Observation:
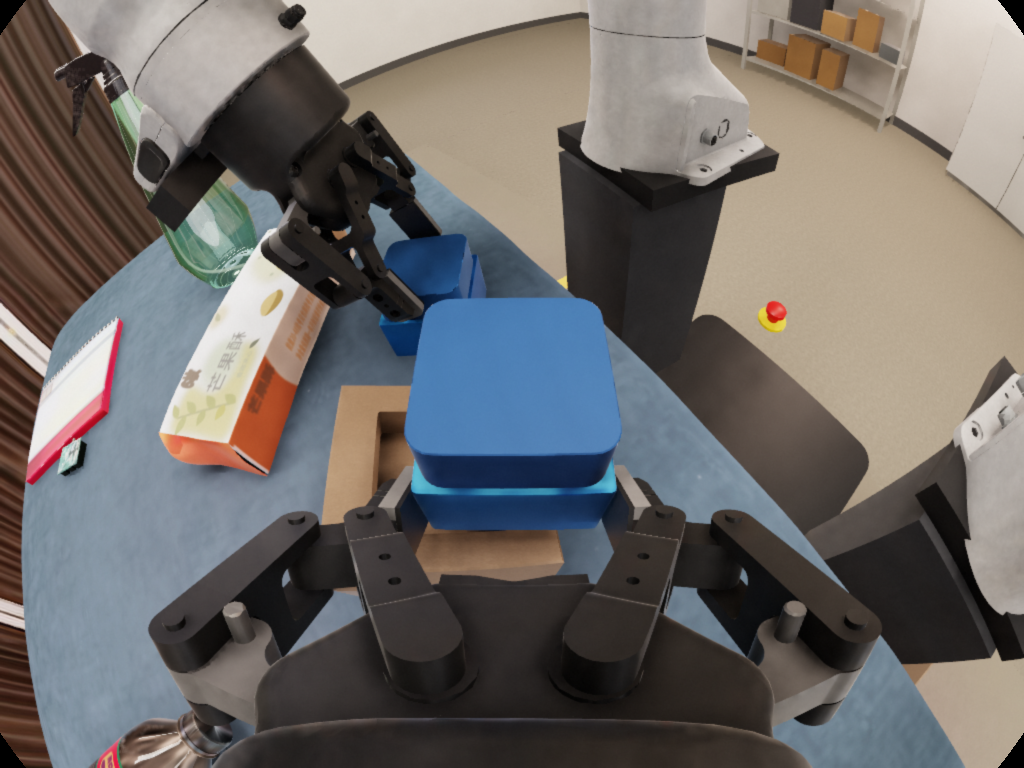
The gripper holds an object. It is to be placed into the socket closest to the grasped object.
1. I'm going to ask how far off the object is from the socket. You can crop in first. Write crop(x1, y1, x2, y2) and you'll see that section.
crop(220, 100, 760, 640)
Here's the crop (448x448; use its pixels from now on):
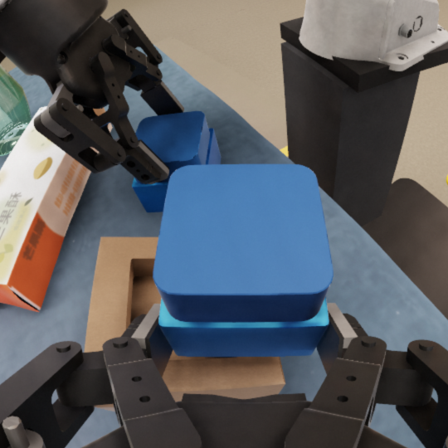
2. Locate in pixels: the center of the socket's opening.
[187, 304]
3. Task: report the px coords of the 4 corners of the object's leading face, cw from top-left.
[186, 243], [301, 242], [313, 355], [175, 355]
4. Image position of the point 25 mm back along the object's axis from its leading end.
[243, 269]
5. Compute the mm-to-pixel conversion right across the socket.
1.8
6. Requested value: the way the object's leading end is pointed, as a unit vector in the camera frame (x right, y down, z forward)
[0.01, 0.59, 0.81]
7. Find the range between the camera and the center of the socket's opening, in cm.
19.4 cm
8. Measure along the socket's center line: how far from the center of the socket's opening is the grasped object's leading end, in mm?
20.2 mm
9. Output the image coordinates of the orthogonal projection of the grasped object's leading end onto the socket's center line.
[188, 281]
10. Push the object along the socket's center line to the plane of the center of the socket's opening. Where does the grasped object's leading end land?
[238, 316]
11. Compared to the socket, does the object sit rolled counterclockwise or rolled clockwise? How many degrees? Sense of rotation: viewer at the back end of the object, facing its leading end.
7.6° clockwise
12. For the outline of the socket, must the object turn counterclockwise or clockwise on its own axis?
counterclockwise
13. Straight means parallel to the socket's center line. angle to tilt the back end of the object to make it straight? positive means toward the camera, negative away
-9.9°
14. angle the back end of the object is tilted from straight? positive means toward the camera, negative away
+9.9°
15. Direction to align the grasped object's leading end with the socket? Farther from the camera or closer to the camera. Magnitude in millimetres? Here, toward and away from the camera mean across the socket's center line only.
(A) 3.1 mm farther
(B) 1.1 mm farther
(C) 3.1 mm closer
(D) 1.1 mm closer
A
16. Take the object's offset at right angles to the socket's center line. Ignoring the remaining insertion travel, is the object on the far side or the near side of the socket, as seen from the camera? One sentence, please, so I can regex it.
It is on the near side.
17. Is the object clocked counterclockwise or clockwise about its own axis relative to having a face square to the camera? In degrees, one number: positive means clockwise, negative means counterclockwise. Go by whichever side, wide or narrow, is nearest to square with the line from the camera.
0.9
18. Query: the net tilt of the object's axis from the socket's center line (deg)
12.9
